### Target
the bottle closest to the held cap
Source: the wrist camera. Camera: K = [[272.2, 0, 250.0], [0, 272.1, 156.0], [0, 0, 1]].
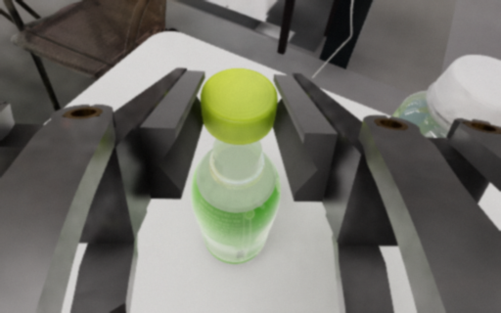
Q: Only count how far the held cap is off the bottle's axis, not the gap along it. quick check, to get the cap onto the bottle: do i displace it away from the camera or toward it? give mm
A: away from the camera, 2.9 mm
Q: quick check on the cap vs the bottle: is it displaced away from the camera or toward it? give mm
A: toward the camera, 2.9 mm
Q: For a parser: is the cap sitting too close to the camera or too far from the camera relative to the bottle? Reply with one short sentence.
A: It is too close to the camera.
